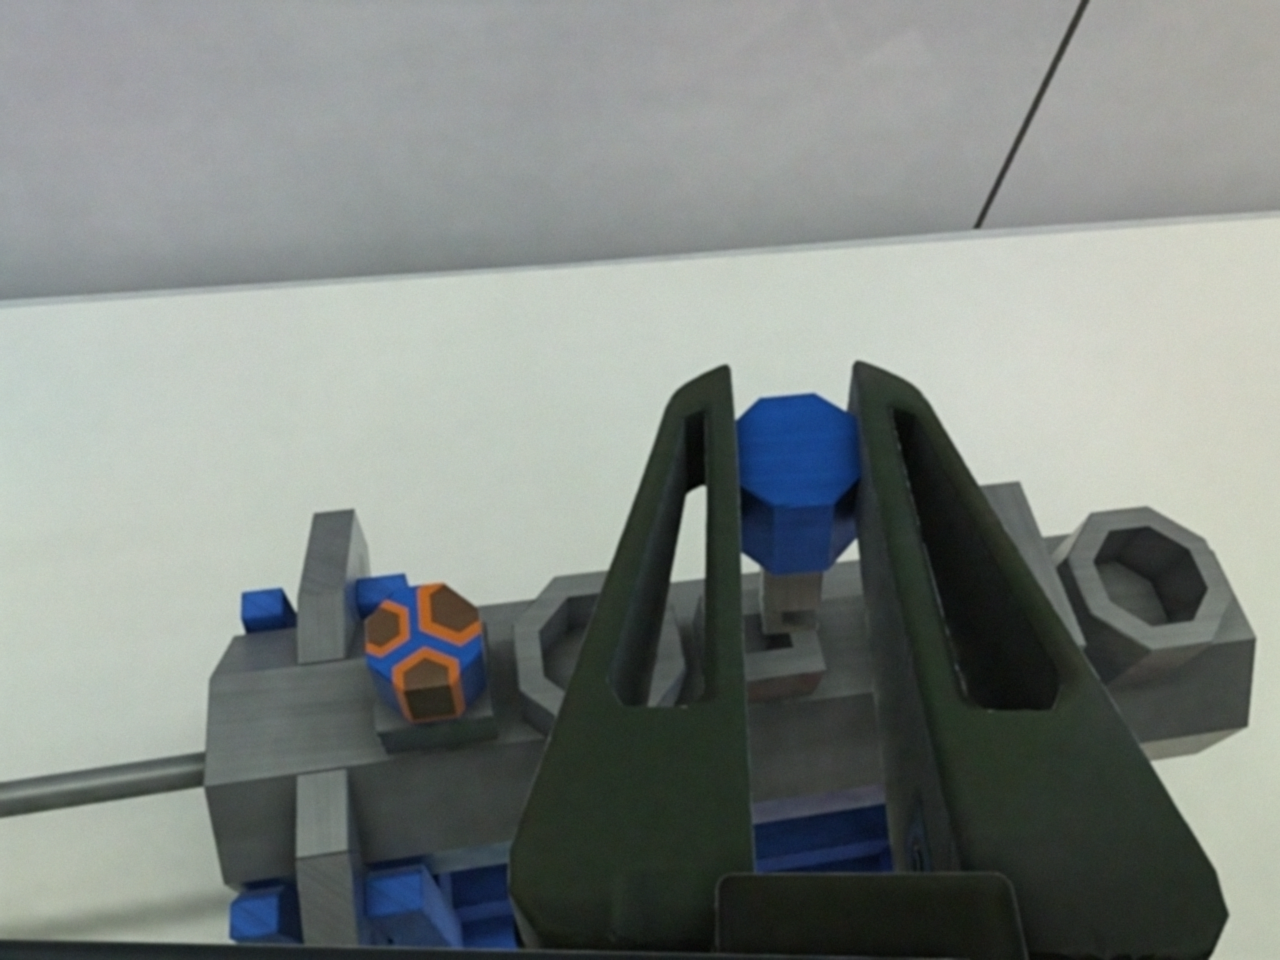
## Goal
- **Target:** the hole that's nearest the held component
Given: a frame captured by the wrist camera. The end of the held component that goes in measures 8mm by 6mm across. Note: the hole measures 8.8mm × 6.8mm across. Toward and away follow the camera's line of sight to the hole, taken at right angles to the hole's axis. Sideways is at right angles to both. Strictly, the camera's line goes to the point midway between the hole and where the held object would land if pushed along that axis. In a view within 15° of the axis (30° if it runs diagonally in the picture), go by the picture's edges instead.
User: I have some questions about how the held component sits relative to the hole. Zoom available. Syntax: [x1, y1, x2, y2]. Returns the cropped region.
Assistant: [680, 440, 960, 720]
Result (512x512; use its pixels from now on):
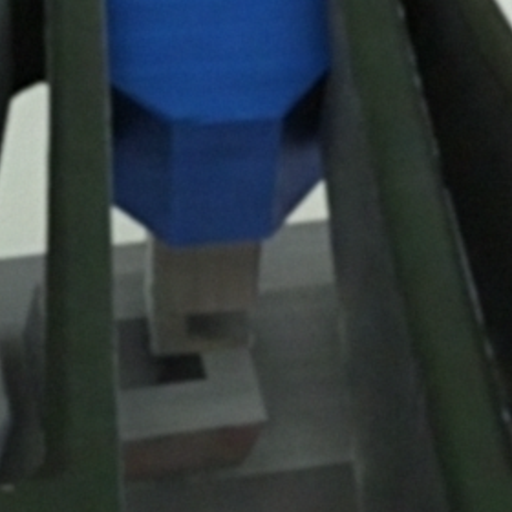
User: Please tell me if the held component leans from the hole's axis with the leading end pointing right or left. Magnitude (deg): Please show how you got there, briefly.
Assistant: Leading end at (198, 320)
30 mm back along its center line: (206, 117)
If it were straight, that would be at (282, 144)
The difference has a component of 79.6 px left
At about 14.93 px/mm, that's 79.6 / 14.93 = 5.3 mm
Its top leans asin(5.3 / 30) = 10° that way, so its leading end points right
Answer: right, 10°
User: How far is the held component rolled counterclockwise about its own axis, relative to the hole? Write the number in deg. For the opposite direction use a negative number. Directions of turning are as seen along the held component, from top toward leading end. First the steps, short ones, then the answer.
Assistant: Across its leading end, its midline runs from (148, 324) to (247, 316)
Matched to the hole, that would run from (150, 329) to (246, 310)
So it's rolled about 7° clockwise
Answer: -7
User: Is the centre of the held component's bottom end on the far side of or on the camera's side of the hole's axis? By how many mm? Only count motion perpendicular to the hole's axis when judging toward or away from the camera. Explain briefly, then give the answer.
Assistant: Leading end at (198, 320), hole at (151, 350)
Gap along the axis ≈ 14.3 mm
Pushed straight in, it lands at (167, 384)
Its miss has a component of 23.7 px towards the camera
Scale that way ≈ 10.37 px/mm
Offset = 23.7 / 10.37 = 2.3 mm
Answer: camera's side, 2.3 mm
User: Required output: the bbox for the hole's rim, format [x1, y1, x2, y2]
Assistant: [95, 309, 208, 393]
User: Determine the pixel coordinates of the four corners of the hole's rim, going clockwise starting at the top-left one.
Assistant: (95, 321), (190, 309), (208, 380), (111, 393)
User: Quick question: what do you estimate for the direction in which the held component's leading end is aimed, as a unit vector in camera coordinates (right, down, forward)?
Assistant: [0.10, 0.57, 0.82]
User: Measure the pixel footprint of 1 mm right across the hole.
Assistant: 11.4
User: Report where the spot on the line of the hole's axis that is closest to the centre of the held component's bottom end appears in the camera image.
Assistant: (180, 284)
